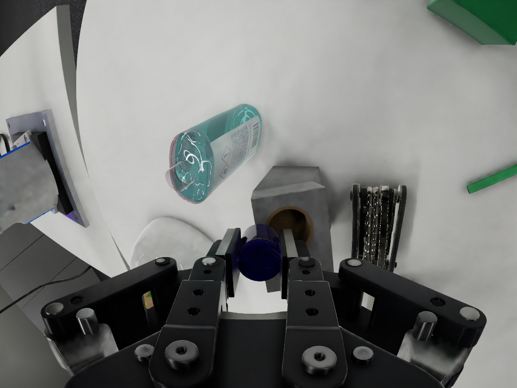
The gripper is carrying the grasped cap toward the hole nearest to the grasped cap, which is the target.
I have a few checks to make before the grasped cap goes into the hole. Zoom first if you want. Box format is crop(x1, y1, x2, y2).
crop(170, 140, 350, 320)
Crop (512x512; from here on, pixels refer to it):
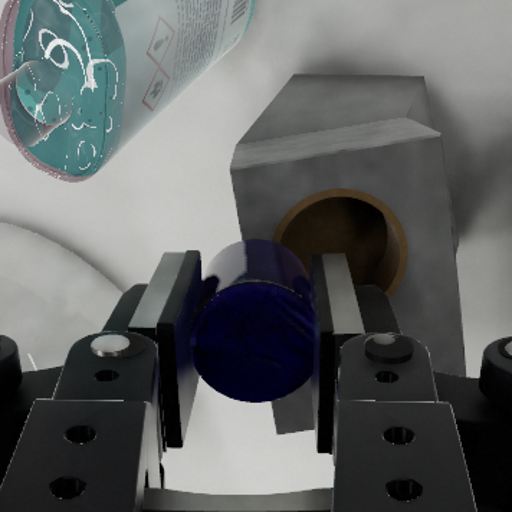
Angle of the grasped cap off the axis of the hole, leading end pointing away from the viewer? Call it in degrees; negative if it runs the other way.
-3
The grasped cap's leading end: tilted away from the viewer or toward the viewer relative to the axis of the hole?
toward
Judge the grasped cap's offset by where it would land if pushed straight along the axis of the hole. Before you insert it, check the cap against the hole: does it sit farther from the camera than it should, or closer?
Farther
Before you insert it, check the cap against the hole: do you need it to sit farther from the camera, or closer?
Closer
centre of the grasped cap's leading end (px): (255, 290)
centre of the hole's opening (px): (339, 257)
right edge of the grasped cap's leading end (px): (309, 281)
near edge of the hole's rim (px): (330, 197)
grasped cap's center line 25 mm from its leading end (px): (255, 341)
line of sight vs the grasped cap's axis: 21°
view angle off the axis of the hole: 17°
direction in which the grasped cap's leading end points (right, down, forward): [0.01, -0.18, 0.98]
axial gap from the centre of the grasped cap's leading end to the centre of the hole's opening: 8 mm
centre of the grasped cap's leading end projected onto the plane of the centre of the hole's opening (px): (256, 278)
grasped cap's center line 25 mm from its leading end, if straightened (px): (254, 335)
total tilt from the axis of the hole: 3°
